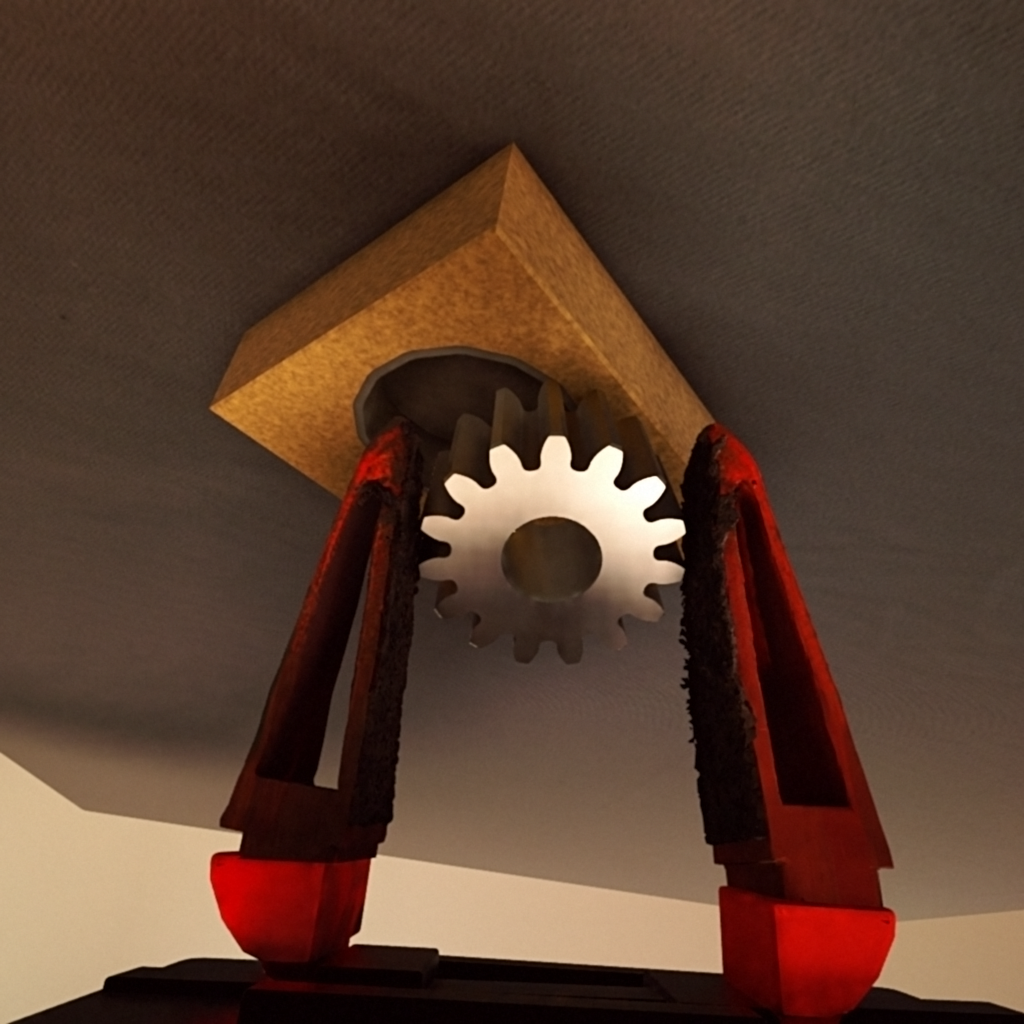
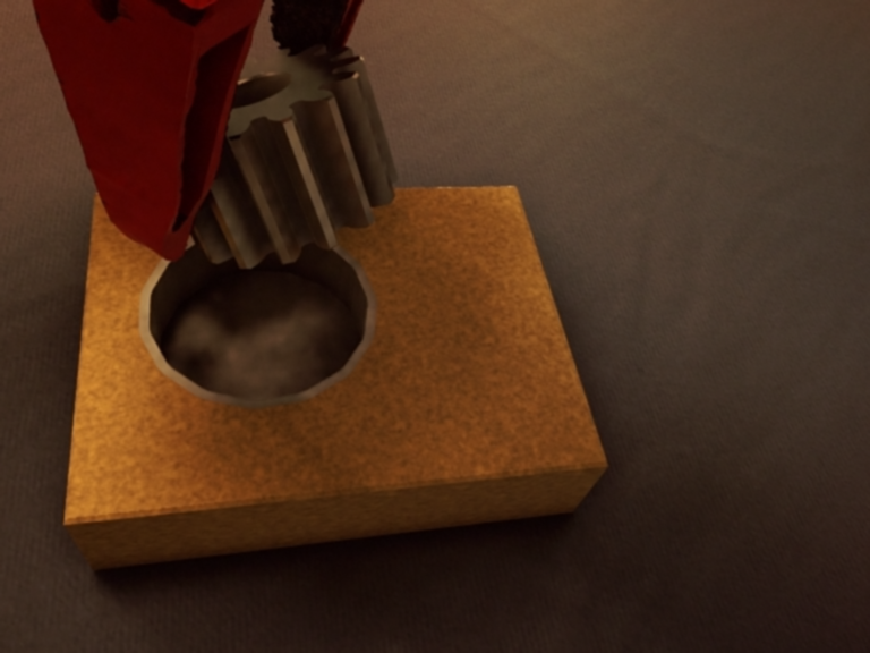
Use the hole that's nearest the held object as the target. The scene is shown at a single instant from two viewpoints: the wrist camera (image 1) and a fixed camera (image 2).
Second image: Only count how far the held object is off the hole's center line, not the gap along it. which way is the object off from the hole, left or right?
right
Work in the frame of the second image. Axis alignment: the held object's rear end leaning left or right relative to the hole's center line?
Left
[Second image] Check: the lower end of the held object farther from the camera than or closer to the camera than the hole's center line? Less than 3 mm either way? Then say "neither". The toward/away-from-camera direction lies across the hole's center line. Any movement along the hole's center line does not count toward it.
Farther
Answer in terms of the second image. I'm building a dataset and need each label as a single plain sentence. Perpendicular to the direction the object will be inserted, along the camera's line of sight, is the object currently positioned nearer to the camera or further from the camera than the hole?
It is positioned further from the camera.
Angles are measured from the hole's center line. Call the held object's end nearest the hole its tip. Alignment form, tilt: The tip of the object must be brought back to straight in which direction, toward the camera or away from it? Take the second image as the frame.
The tip must be brought back 20° away from the camera.
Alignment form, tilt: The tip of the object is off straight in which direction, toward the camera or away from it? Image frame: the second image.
The tip is off straight by 20° toward the camera.
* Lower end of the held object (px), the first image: [547, 489]
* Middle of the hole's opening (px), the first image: [470, 435]
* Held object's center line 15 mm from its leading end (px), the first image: [549, 528]
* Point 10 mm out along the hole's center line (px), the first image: [463, 475]
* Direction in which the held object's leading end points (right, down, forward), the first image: [0.02, -0.47, 0.88]
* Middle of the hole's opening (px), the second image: [261, 306]
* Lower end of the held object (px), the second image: [297, 208]
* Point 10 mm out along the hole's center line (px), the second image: [259, 275]
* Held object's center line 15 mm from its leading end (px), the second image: [271, 140]
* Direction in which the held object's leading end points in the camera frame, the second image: [0.23, 0.77, 0.60]
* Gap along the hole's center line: 13.2 mm
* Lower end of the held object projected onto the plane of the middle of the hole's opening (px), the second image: [297, 251]
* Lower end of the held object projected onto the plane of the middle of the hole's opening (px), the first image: [552, 435]
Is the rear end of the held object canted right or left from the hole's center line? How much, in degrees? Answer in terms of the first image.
2° right
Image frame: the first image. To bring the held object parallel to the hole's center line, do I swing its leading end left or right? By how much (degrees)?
2° right
